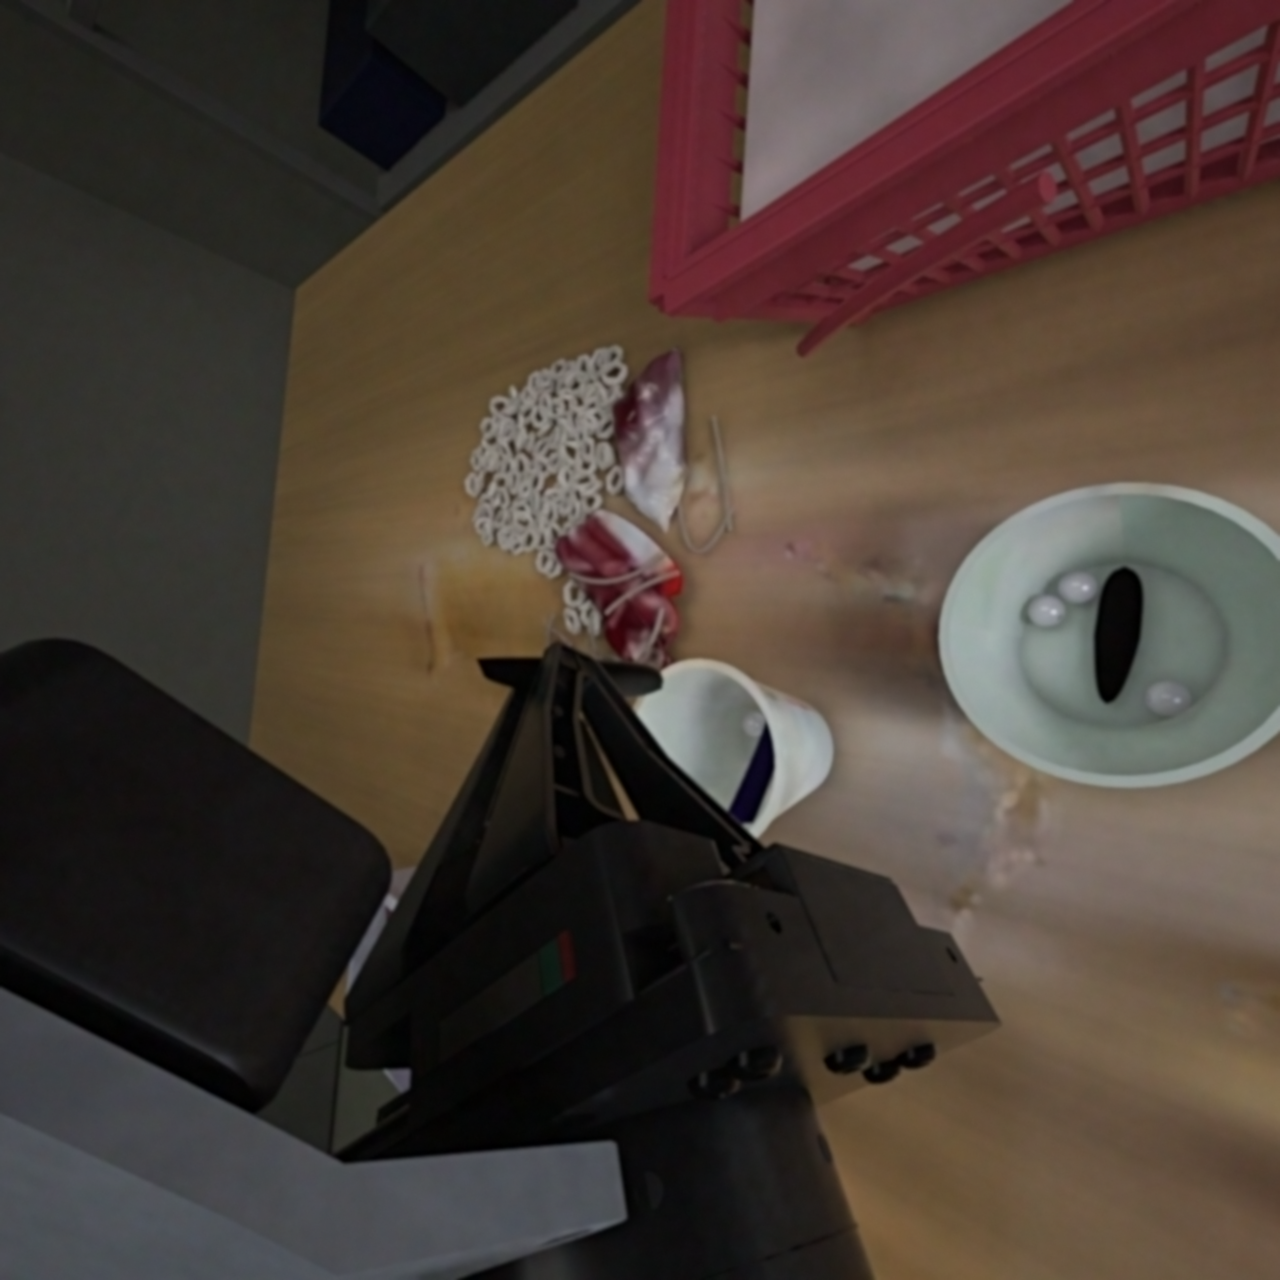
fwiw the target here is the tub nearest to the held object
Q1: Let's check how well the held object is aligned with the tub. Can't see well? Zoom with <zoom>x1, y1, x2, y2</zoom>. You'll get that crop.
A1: <zoom>390, 430, 900, 940</zoom>
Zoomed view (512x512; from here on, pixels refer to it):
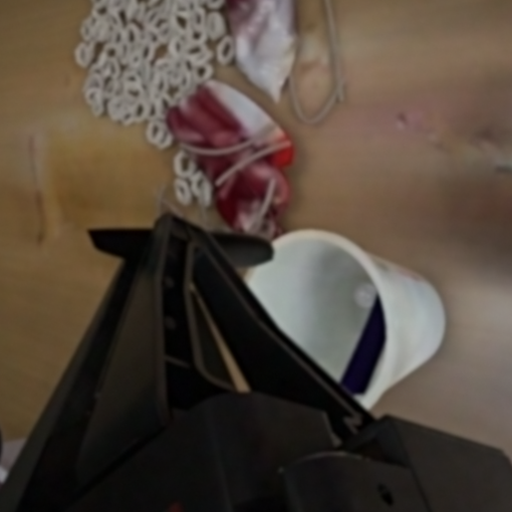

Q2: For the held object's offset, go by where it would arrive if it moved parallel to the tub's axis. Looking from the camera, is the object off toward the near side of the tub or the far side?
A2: Near side

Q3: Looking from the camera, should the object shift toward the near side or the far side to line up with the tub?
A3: Far side

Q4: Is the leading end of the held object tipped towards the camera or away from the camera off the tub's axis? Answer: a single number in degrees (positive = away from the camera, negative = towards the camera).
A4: +6

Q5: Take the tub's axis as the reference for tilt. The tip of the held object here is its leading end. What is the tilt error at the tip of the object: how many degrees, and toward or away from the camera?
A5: 6° away from the camera
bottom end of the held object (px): (268, 253)
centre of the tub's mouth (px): (307, 327)
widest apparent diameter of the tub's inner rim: 182 px
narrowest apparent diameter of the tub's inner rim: 144 px
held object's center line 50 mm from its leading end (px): (163, 246)
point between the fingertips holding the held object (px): (160, 247)
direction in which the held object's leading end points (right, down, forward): [0.58, 0.09, 0.81]
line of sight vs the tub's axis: 36°
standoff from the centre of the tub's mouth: 38.0 mm
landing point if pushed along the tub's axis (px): (332, 256)
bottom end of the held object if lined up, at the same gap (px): (241, 334)
